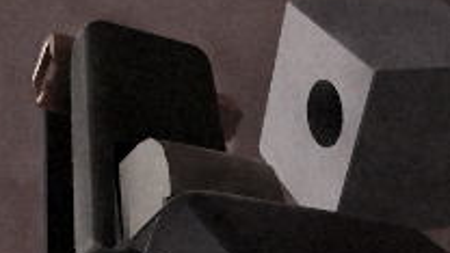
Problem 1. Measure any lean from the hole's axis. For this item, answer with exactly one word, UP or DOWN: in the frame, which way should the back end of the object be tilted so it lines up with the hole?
DOWN
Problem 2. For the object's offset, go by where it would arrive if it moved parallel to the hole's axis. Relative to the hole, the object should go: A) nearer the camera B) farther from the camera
B
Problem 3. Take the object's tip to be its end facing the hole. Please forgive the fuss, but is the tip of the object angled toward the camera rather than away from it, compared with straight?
No
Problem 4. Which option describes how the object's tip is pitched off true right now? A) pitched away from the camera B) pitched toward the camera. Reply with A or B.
A
